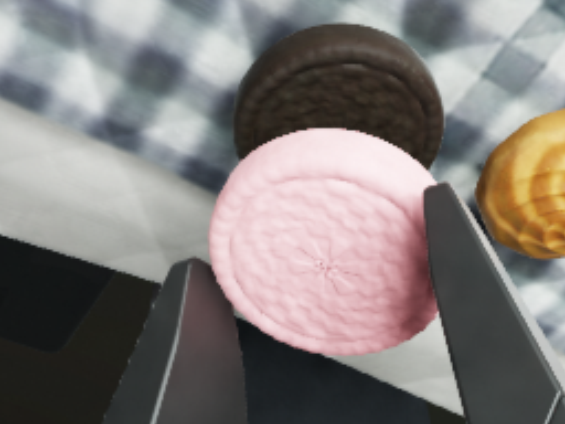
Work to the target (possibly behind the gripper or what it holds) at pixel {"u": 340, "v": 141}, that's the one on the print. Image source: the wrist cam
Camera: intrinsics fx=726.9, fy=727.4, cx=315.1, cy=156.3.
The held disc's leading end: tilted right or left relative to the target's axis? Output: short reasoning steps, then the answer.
Leading end at (336, 230)
10 mm back along its center line: (326, 267)
If it were straight, that would be at (342, 273)
The difference has a component of 14.6 px left
At about 6.45 px/mm, that's 14.6 / 6.45 = 2.3 mm
Its tail end leans asin(2.3 / 10) = 13° that way, so its leading end points right
=> right
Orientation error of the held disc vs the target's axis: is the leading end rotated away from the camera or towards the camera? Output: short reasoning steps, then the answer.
Leading end at (336, 230)
10 mm back along its center line: (326, 267)
If it were straight, that would be at (342, 273)
The difference has a component of 6.6 px towards the camera
At about 4.54 px/mm, that's 6.6 / 4.54 = 1.5 mm
Its tail end leans asin(1.5 / 10) = 9° that way, so its leading end points away from the camera
=> away
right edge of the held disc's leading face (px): (456, 229)
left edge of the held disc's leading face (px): (224, 230)
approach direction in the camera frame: [-0.06, -0.60, 0.80]
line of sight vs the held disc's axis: 37°
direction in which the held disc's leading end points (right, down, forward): [0.18, -0.49, 0.85]
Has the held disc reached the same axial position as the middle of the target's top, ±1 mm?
no
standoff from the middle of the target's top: 25.3 mm
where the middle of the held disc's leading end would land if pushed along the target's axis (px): (325, 141)
